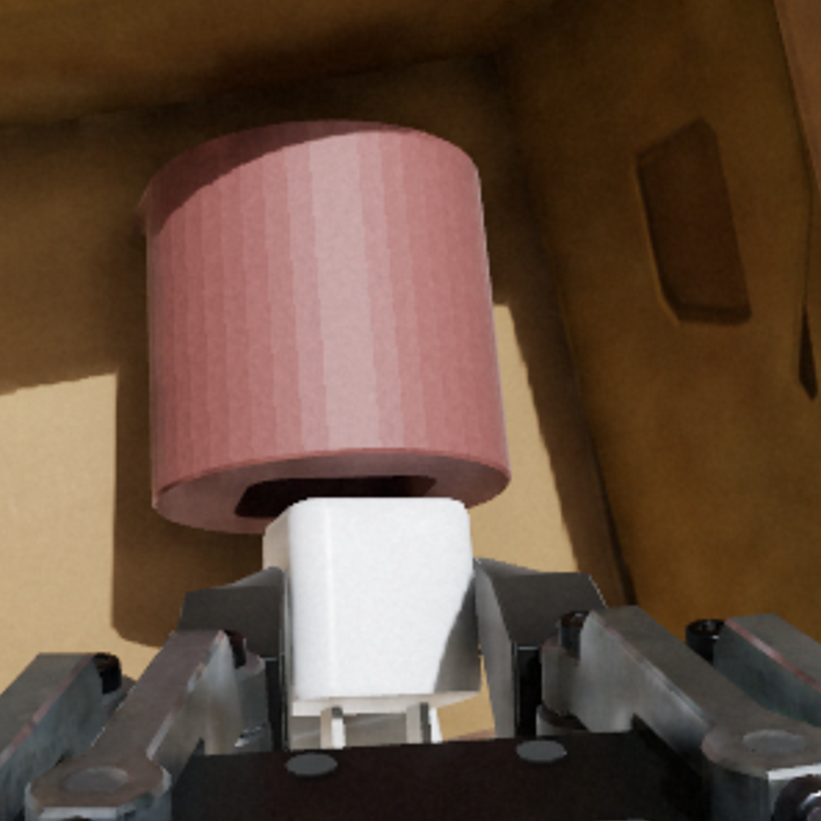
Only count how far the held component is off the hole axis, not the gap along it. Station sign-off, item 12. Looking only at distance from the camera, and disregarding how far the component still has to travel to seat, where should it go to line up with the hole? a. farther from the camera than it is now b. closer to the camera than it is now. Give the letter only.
a
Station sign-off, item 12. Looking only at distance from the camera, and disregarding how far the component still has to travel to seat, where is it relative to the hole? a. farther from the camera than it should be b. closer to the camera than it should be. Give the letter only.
b
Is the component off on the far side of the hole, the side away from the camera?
No
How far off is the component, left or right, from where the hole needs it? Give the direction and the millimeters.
4.3 mm right
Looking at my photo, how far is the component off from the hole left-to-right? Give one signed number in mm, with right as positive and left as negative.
+4.3 mm
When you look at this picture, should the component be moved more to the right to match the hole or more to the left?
left
